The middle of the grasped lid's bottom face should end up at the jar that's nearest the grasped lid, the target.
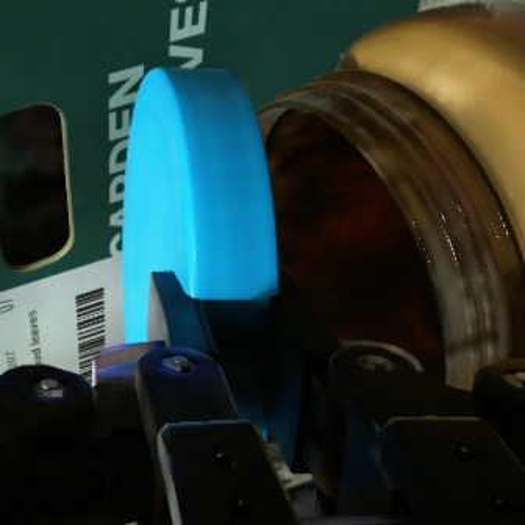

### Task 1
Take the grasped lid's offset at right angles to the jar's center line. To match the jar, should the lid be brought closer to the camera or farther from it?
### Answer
Closer
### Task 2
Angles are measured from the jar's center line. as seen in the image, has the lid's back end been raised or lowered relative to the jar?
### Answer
it's been raised.
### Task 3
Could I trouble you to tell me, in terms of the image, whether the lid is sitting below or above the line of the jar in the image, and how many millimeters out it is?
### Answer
Above, 8 mm
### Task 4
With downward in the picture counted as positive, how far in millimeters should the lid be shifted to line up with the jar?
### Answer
+8 mm
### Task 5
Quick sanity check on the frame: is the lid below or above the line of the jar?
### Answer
Above
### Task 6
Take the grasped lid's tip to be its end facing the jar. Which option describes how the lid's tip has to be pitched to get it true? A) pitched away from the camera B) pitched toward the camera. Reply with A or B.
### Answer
A
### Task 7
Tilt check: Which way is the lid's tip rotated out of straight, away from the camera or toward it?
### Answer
The tip is rotated 7° toward the camera.
